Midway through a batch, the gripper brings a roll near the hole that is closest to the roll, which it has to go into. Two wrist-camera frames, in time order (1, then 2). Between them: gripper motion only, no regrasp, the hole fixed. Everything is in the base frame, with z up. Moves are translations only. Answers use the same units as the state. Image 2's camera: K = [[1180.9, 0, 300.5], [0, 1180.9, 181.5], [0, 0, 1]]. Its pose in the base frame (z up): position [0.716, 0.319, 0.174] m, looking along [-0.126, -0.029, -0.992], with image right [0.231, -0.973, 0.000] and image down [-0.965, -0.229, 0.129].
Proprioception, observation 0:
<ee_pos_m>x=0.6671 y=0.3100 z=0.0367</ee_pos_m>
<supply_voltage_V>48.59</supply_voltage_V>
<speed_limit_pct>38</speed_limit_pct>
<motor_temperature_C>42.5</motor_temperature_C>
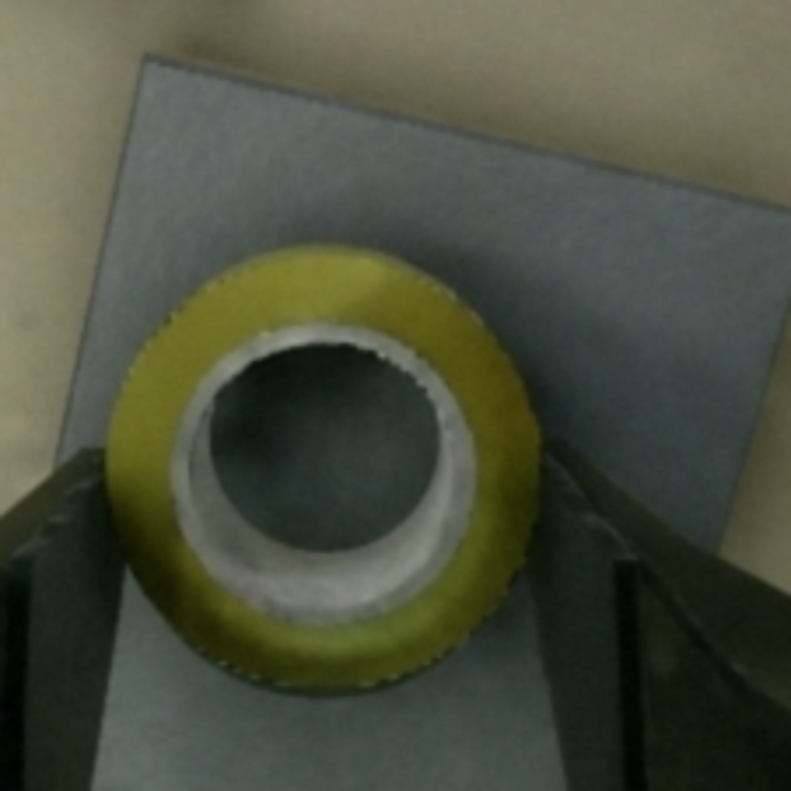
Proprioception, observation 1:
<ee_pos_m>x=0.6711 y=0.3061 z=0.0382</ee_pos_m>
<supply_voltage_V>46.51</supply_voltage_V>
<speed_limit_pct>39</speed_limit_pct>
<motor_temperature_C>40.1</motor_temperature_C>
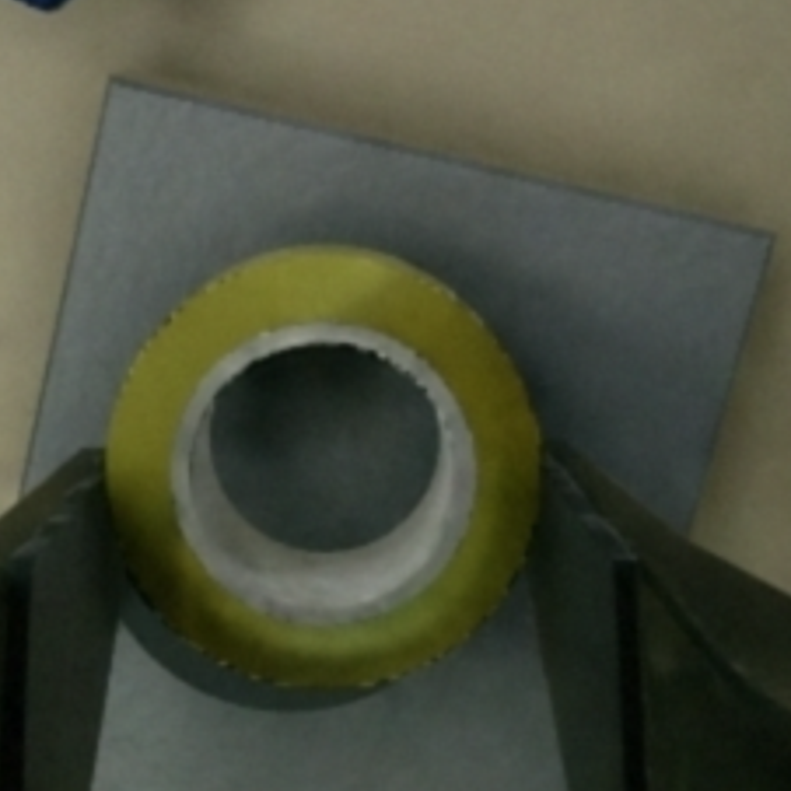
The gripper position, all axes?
x=0.6711 y=0.3061 z=0.0382
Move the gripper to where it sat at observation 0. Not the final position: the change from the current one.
x=-0.0040 y=0.0039 z=-0.0015
